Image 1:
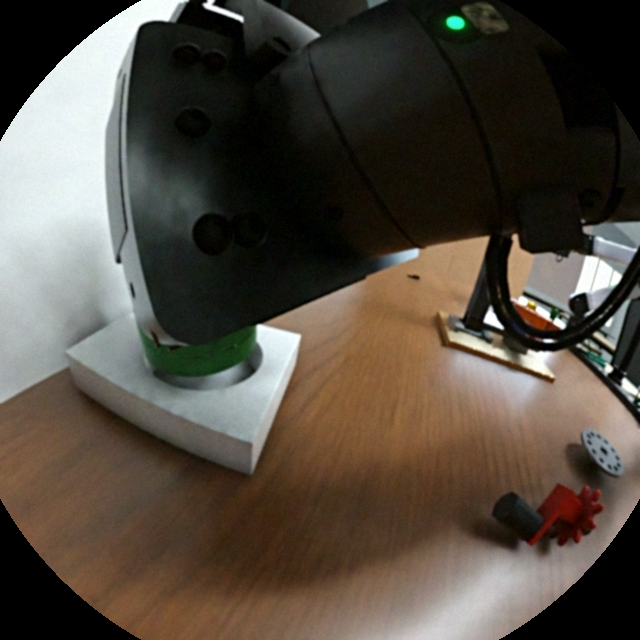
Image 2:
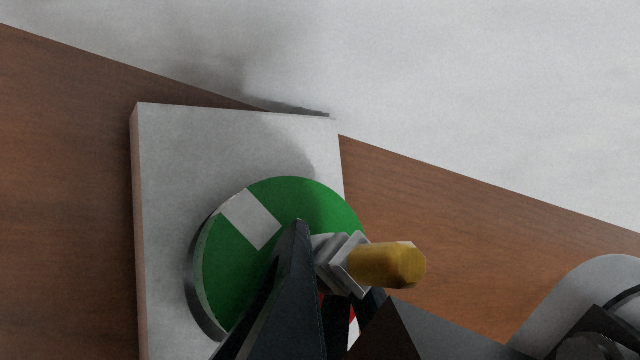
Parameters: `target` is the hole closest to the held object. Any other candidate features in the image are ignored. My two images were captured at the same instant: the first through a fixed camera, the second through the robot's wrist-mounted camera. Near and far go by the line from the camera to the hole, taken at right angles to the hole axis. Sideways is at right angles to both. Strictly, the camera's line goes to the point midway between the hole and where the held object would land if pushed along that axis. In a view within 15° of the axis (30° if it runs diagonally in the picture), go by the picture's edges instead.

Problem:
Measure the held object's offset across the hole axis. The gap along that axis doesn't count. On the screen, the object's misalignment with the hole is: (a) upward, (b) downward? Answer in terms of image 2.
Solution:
(a) upward

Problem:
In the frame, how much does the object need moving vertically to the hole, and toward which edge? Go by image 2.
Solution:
4.0 mm, toward the bottom edge

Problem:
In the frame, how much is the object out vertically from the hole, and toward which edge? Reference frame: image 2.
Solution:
4.0 mm, toward the top edge

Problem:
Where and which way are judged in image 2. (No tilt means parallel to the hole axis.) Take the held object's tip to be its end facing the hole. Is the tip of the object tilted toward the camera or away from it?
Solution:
away

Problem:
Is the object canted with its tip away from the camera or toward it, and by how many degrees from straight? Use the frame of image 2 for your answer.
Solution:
Tip away from the camera, 8°

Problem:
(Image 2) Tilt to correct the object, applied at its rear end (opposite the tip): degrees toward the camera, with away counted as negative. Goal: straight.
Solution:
-8°
